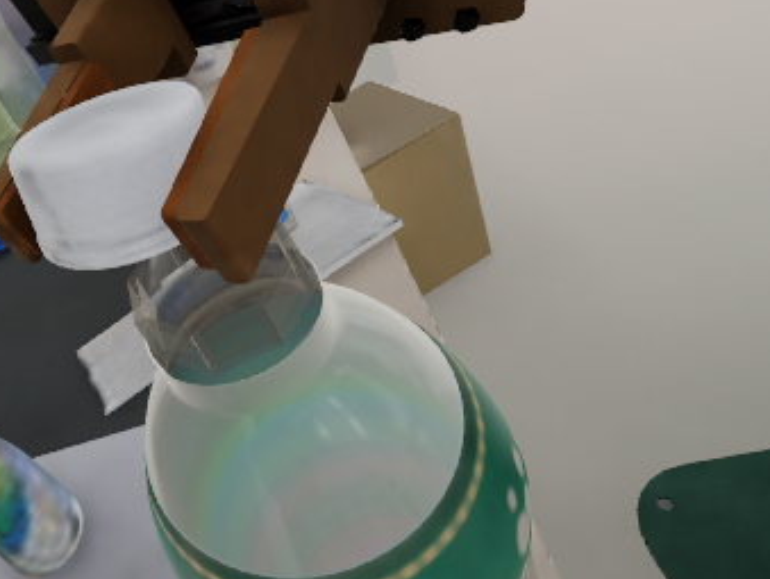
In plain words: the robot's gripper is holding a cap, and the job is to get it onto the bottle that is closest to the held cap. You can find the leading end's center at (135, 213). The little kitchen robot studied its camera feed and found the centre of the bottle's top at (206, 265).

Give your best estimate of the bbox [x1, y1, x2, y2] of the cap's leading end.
[42, 166, 233, 272]
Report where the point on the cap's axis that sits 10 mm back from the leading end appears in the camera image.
(113, 155)
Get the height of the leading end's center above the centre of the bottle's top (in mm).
4.8
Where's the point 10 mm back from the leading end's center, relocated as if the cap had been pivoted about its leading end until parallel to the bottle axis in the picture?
(104, 163)
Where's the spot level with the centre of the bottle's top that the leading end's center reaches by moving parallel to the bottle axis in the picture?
(148, 236)
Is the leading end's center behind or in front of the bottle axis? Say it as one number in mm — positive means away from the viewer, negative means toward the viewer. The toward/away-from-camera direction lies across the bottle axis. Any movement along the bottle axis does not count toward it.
+13.6
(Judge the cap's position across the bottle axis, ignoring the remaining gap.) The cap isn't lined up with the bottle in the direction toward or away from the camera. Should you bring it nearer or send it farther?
Nearer
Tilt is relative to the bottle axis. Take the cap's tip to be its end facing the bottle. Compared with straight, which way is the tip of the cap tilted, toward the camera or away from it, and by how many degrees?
Toward the camera, 6°
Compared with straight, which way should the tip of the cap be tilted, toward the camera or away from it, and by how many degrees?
Away from the camera, 6°
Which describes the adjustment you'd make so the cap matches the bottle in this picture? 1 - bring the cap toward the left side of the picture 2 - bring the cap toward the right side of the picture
2
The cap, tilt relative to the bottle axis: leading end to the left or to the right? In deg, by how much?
10° left
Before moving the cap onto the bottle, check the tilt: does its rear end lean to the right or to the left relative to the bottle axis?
right
